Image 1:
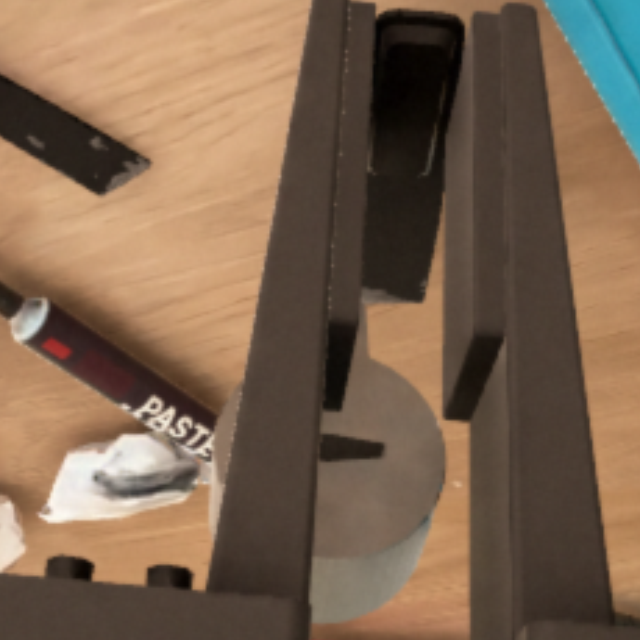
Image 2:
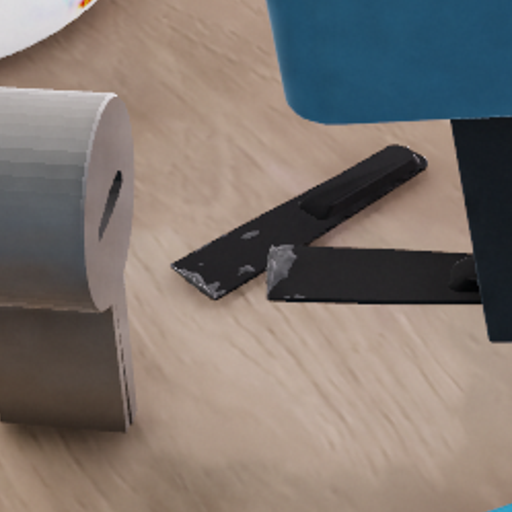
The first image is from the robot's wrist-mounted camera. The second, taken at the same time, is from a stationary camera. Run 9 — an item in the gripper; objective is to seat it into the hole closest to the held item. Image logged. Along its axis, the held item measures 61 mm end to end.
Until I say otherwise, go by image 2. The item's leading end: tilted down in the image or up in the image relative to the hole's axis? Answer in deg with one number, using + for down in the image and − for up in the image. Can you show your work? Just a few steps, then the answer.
Leading end at [264, 271]
30 mm back along its center line: [441, 275]
If it were straight, that would be at [441, 283]
The difference has a component of 8.1 px up in the image
At about 6.0 px/mm, that's 8.1 / 6.0 = 1.3 mm
Its rear end leans asin(1.3 / 30) = 2° that way, so its leading end points down in the image
Final answer: 2

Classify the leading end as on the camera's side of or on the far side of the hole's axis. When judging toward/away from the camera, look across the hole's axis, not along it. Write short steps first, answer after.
Image 2: leading end at [264, 271], hole at [110, 203]
Image 1: leading end at [372, 303], hole at [330, 447]
Let g be the gap along the axis, d the offset away from image 2's camera, and s the offset downward in image 2
s ≈ 9.8 mm
In image 2 it looks 26.8 mm out along the axis: 0.97 g + 0.22 d = 26.8
In image 1 it looks 2.3 mm across the axis (right is positive): -0.85 d + 0.52 s = 2.3
Solving: g = 26.9 mm, d = 3.3 mm
Final answer: far side

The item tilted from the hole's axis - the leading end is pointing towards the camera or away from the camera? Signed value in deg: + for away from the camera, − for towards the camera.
1

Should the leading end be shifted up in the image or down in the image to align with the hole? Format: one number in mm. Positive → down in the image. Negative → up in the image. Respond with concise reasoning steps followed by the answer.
Leading end at [264, 271], hole at [110, 203]
Gap along the axis ≈ 26.7 mm
Pushed straight in, it lands at [110, 260]
Its miss has a component of 57.3 px down in the image
Scale that way ≈ 5.84 px/mm
Offset = 57.3 / 5.84 = 9.8 mm
Final answer: -9.8

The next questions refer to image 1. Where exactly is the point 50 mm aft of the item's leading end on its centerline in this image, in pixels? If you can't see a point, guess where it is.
[412, 81]

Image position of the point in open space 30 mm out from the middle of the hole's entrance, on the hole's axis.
[348, 345]

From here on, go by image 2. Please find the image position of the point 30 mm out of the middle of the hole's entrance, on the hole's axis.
[284, 214]

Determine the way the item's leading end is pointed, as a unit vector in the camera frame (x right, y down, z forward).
[-0.97, -0.02, 0.26]

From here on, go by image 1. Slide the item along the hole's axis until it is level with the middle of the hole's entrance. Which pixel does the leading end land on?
[353, 396]

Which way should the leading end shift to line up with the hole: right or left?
left
